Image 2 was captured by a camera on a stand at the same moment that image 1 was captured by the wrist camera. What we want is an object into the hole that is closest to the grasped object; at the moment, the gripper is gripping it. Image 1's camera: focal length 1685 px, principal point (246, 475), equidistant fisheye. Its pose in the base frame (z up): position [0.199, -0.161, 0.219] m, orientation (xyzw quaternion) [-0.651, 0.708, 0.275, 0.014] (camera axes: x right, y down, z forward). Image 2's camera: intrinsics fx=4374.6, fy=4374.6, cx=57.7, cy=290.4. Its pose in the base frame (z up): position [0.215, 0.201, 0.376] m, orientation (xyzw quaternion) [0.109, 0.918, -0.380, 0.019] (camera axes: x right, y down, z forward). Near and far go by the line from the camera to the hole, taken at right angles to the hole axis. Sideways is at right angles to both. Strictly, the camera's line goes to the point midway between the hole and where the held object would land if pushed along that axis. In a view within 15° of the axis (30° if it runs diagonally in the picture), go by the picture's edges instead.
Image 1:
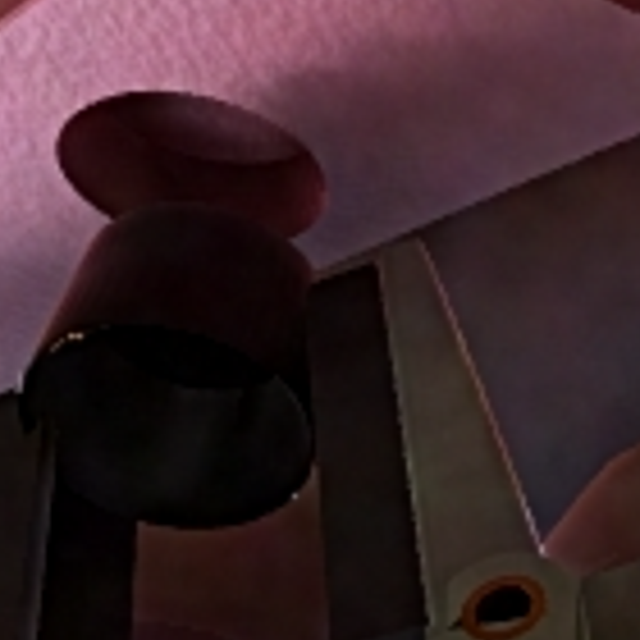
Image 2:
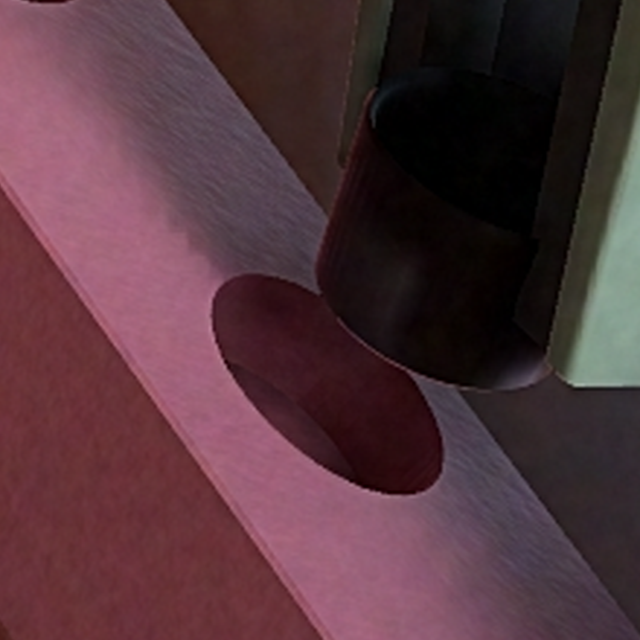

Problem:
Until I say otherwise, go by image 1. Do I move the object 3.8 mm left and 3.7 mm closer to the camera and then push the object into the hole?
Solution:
Not yet. Tilt the object's back end 16° farther from the camera, pivoting on its leading end. Then make that move, and guide it straight in.
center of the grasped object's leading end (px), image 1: (203, 290)
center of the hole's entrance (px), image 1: (191, 175)
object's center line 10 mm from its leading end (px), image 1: (184, 360)
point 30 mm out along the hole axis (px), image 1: (130, 437)
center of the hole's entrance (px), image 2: (328, 383)
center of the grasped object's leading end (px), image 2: (433, 315)
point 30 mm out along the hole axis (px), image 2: (521, 176)
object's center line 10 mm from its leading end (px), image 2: (471, 233)
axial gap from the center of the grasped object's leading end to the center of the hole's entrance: 10.8 mm
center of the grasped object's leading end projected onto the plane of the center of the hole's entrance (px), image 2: (365, 388)
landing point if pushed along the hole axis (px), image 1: (223, 202)
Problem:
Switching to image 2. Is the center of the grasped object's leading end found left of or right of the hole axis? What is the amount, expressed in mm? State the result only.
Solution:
2.9 mm right
